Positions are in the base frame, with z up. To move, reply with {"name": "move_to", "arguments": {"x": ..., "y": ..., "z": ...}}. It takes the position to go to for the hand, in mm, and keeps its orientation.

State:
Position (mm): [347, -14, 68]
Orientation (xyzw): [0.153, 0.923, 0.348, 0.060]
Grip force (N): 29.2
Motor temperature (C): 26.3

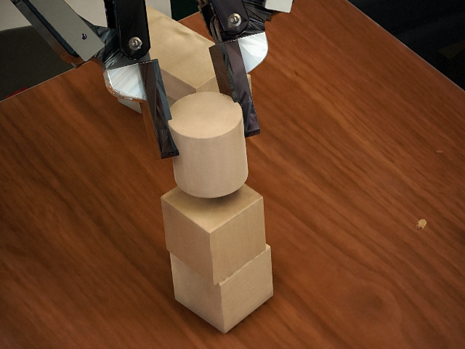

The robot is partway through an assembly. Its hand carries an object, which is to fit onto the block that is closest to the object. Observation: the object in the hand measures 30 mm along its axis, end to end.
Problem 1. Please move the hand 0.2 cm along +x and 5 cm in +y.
{"name": "move_to", "arguments": {"x": 349, "y": 36, "z": 68}}
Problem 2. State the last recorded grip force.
29.2 N
